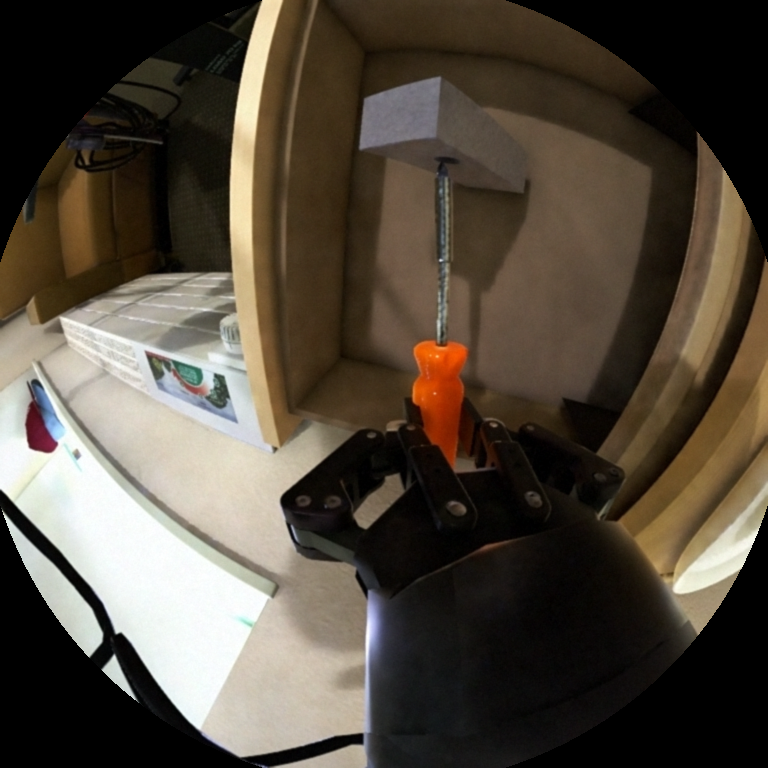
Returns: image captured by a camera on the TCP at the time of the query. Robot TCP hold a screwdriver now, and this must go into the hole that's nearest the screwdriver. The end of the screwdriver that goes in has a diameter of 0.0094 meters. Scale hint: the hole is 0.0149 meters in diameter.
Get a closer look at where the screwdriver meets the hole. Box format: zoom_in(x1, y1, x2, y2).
zoom_in(400, 130, 500, 230)
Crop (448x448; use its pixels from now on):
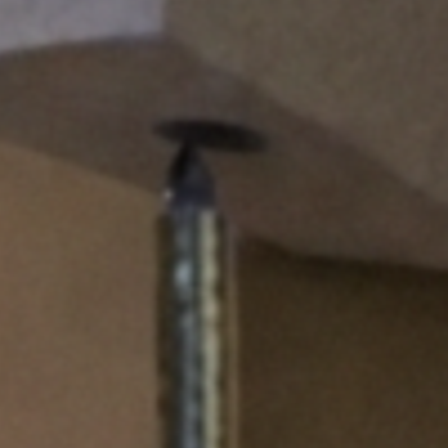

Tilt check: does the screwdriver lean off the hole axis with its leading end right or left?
Left

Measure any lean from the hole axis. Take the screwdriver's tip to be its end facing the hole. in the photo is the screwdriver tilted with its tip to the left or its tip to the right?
left

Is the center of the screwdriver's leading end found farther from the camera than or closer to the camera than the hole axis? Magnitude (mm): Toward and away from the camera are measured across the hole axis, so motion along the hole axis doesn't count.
Can't tell exactly from this view: probably between 0 mm and 10 mm farther. I'd look again from closer, or from another side.

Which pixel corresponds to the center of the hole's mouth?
[214, 136]

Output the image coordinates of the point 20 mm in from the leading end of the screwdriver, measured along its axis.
[194, 286]

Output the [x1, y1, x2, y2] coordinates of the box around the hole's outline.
[151, 119, 278, 152]

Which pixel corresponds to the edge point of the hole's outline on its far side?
[212, 150]

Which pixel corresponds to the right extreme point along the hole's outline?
[278, 146]

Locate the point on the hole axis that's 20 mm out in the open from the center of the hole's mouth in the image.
[198, 288]

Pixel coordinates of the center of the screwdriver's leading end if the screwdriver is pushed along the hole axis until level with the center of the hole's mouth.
[189, 139]

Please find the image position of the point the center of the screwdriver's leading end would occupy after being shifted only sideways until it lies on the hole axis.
[214, 138]

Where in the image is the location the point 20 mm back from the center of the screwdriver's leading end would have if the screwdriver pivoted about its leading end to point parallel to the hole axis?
[173, 291]

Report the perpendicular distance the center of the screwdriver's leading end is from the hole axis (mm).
4
